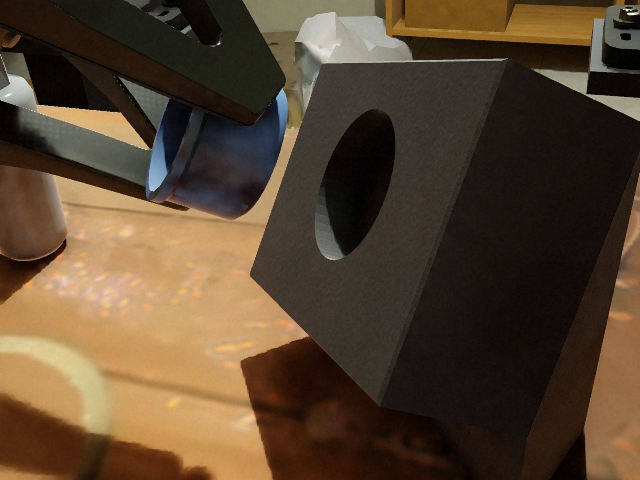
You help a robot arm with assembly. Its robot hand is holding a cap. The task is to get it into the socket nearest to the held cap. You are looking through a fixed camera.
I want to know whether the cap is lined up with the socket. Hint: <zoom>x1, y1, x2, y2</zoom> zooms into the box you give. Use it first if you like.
<zoom>80, 30, 400, 350</zoom>
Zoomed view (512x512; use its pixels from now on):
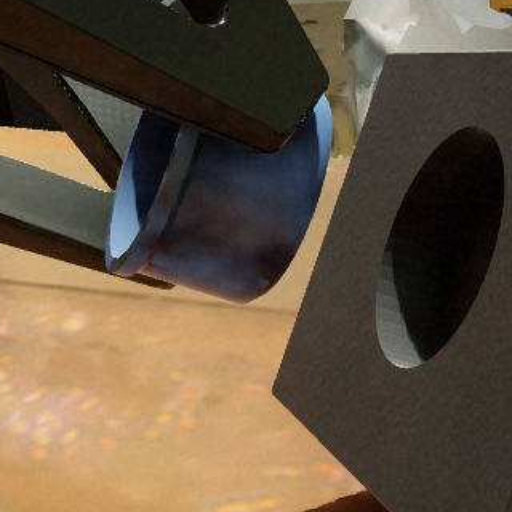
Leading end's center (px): (286, 197)
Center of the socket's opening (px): (434, 246)
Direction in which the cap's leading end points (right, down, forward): [0.87, 0.28, 0.40]
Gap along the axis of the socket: 21 mm
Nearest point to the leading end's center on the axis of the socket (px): (300, 199)
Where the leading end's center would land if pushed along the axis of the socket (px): (416, 242)
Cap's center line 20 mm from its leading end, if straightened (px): (148, 149)
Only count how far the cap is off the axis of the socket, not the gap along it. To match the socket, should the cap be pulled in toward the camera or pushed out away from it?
Pulled in
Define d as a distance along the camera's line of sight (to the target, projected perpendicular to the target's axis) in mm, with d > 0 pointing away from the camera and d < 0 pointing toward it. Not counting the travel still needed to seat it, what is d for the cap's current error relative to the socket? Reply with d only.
7
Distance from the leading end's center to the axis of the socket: 7 mm
